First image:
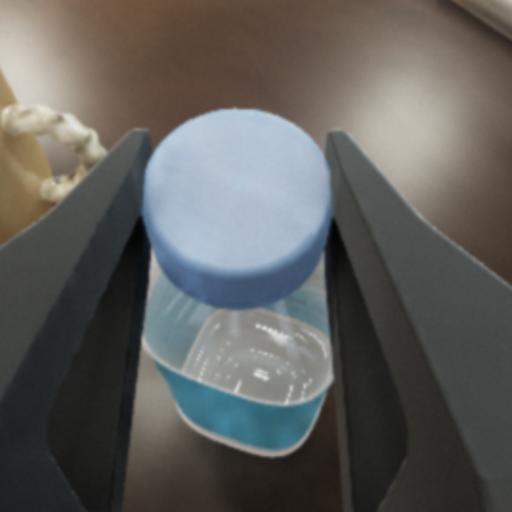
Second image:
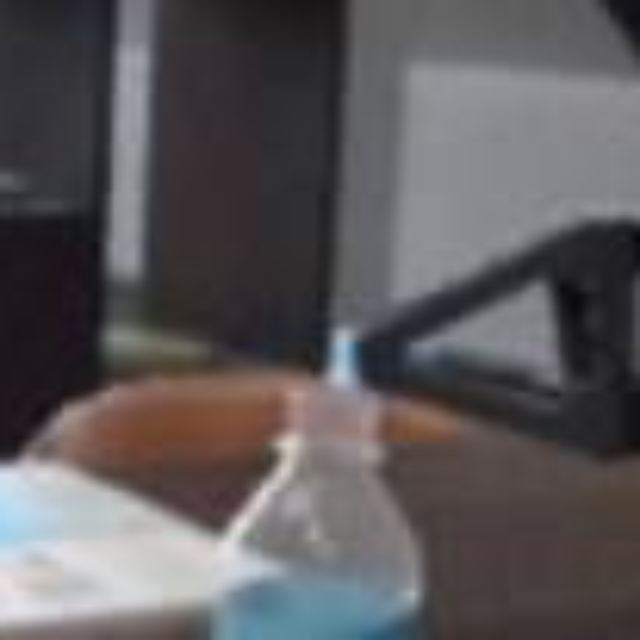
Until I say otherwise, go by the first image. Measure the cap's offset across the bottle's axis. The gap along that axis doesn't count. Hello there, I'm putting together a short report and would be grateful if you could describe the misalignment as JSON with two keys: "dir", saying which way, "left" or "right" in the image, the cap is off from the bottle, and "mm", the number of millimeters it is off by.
{"dir": "left", "mm": 3.1}

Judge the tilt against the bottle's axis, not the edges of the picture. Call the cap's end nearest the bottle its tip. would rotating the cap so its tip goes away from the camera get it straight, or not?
no

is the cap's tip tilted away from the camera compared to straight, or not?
yes

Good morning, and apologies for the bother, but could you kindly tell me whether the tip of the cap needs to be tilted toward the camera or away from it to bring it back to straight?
Toward

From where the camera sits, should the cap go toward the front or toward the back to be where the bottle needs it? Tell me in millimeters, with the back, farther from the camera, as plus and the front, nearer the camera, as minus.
+14.2 mm

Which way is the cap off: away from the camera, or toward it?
toward
